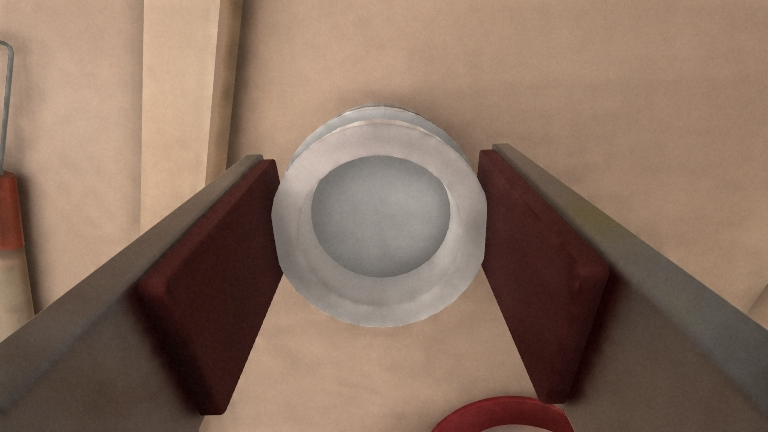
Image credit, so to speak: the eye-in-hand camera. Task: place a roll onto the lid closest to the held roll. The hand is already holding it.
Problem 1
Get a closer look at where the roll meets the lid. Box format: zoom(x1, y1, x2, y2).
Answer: zoom(120, 0, 500, 380)
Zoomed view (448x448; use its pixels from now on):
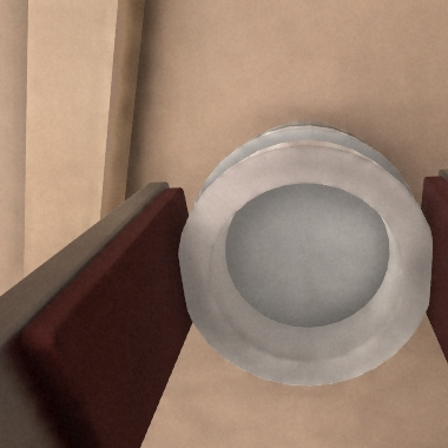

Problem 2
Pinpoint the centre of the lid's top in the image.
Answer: [306, 252]

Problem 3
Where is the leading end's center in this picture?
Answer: [307, 254]

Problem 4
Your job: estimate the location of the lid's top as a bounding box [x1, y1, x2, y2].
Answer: [187, 129, 423, 352]

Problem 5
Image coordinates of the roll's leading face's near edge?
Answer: [308, 139]

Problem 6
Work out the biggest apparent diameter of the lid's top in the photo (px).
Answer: 237

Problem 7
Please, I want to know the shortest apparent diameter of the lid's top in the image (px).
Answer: 222

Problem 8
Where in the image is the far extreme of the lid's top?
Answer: [305, 353]

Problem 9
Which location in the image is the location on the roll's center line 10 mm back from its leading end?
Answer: [307, 273]

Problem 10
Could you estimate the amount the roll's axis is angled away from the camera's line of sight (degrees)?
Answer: 19.7

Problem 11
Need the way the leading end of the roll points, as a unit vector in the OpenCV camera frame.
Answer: [0.00, -0.34, 0.94]

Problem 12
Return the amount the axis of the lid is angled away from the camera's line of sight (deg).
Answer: 19.6

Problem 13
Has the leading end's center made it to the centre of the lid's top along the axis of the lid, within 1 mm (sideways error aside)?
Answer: yes

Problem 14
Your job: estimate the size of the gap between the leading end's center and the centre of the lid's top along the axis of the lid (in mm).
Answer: 0.8

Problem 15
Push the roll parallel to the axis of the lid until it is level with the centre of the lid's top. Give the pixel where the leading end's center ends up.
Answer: [307, 253]

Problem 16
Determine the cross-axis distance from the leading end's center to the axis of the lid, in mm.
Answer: 0.3
